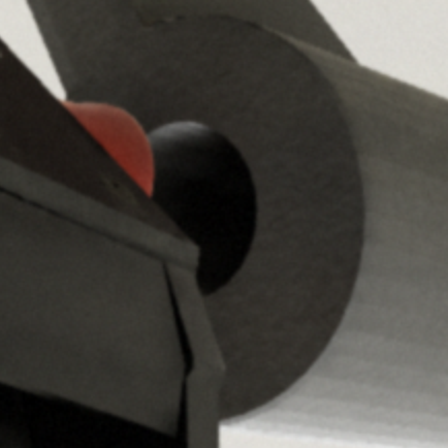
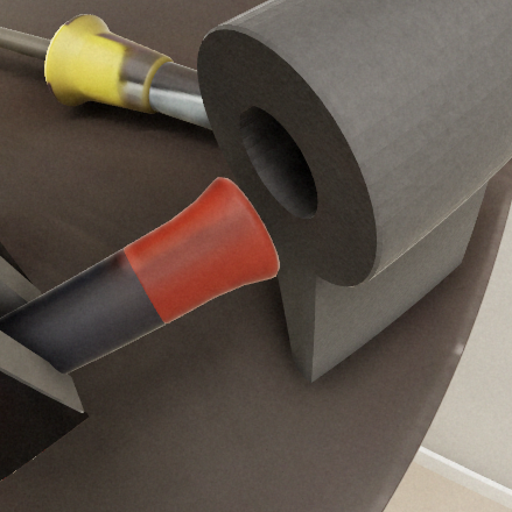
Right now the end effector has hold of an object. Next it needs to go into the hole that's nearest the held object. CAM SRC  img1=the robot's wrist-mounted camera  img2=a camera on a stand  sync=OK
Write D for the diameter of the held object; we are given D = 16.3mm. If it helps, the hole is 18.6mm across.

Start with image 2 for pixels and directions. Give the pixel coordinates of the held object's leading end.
(250, 224)
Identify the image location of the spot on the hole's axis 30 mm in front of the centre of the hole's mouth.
(96, 270)
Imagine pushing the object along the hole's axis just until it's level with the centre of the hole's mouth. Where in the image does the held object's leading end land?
(293, 196)
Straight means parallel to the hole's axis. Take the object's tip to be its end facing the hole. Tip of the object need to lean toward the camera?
No
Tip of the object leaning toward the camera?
Yes
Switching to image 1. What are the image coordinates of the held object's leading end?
(93, 181)
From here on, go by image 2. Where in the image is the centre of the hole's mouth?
(276, 163)
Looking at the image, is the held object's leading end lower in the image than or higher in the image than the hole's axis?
lower
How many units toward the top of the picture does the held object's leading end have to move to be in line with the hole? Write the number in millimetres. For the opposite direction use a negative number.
5.4
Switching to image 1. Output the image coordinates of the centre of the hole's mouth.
(180, 209)
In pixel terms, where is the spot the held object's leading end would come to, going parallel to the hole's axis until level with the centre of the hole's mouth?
(140, 192)
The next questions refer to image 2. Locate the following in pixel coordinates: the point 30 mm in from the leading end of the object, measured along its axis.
(67, 327)
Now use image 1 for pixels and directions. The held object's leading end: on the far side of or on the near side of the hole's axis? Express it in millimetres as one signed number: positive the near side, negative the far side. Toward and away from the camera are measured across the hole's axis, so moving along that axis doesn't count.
-5.5
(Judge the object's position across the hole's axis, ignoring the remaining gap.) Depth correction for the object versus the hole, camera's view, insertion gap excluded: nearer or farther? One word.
nearer
